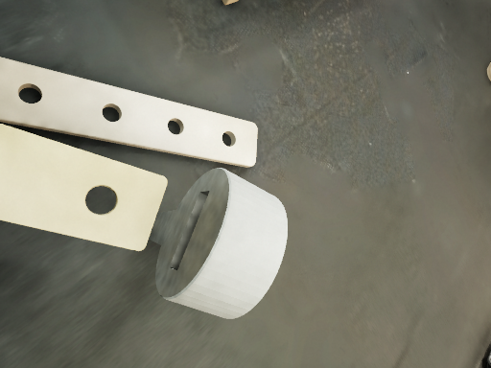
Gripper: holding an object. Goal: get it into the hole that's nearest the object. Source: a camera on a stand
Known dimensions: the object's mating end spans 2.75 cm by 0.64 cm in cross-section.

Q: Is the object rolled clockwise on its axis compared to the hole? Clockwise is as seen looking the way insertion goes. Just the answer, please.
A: Yes

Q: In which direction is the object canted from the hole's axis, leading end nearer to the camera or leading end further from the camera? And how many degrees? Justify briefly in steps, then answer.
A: If it were straight, the object would be seen about 75° from end-on
It's seen about 81° from end-on
Its rear end leans 81 - 75 = 6° further from the camera, so its leading end points nearer to the camera
Answer: Nearer, 6°

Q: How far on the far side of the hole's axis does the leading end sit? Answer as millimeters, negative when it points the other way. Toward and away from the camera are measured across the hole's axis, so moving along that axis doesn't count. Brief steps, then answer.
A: Leading end at [156, 214], hole at [189, 228]
Gap along the axis ≈ 12.3 mm
Pushed straight in, it lands at [186, 227]
Its miss has a component of 3.7 px further from the camera
Scale that way ≈ 0.94 px/mm
Offset = 3.7 / 0.94 = 3.9 mm
Answer: 3.9

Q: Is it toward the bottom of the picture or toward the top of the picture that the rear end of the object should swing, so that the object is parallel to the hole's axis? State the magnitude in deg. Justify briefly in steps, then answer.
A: Leading end at [156, 214]
30 mm back along its center line: [67, 188]
If it were straight, that would be at [72, 177]
The difference has a component of 12.6 px toward the bottom of the picture
At about 3.16 px/mm, that's 12.6 / 3.16 = 4.0 mm
Its rear end leans asin(4.0 / 30) = 8° that way, so its leading end points toward the top of the picture
Answer: Up, 8°

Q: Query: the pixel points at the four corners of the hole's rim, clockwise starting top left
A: [200, 192], [209, 190], [177, 270], [169, 267]

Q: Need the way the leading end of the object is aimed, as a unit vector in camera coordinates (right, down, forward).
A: [0.88, 0.31, 0.37]

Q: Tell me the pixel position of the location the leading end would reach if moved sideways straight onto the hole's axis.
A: [158, 215]
